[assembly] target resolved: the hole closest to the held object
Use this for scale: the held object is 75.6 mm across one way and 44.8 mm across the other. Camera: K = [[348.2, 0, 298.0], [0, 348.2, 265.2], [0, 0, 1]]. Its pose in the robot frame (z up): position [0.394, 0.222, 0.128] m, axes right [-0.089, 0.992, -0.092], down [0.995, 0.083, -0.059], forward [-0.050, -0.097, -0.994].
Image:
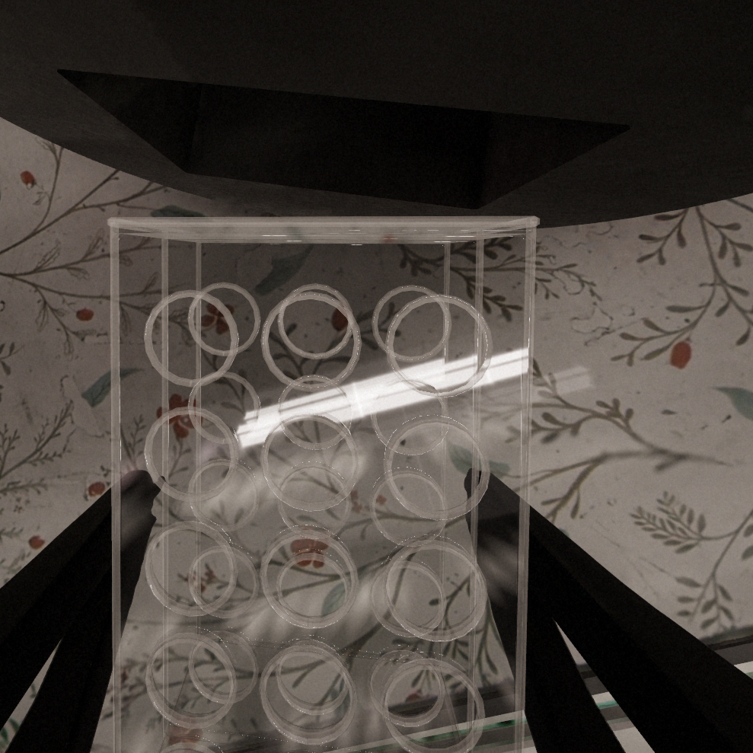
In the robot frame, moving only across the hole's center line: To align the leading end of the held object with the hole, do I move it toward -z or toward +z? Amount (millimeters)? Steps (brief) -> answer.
Move to the right ≈ -0.7 mm, along [0.06, 1.00, -0.07]
Move away from the viewer ≈ -13.8 mm, along [0.00, -0.07, -1.00]
z: -0.7 × -0.07 + -13.8 × -1.0 = 13.8 mm
=> +z, 13.8 mm
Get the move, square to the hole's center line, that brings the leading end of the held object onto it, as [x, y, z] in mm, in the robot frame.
[0.0, 0.3, 13.8]
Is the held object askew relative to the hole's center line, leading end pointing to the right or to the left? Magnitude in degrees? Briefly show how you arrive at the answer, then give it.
Leading end at (316, 227)
50 mm back along its center line: (314, 435)
If it were straight, that would be at (283, 440)
The difference has a component of 30.3 px to the right
At about 4.26 px/mm, that's 30.3 / 4.26 = 7.1 mm
Its rear end leans asin(7.1 / 50) = 8° that way, so its leading end points to the left
=> Left, 8°
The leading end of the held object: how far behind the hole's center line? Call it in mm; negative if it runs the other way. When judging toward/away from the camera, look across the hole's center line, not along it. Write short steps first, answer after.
Leading end at (316, 227), hole at (323, 158)
Gap along the axis ≈ 11.5 mm
Pushed straight in, it lands at (323, 179)
Its miss has a component of 20.5 px away from the viewer
Scale that way ≈ 1.49 px/mm
Offset = 20.5 / 1.49 = 13.8 mm
=> 13.8
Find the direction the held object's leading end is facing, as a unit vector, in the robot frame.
[-0.99, -0.07, 0.08]
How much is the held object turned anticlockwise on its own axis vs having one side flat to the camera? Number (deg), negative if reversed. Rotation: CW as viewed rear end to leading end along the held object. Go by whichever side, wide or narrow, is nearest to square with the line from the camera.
2
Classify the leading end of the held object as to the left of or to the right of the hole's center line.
Right
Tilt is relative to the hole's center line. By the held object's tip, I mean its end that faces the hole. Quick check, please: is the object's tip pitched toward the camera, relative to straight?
Yes
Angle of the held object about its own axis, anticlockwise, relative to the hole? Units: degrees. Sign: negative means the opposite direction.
-1
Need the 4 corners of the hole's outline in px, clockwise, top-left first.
(52, 68), (636, 125), (476, 209), (186, 173)
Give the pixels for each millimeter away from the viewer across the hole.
1.8
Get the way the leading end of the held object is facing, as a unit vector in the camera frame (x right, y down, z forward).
[0.01, -1.00, -0.02]
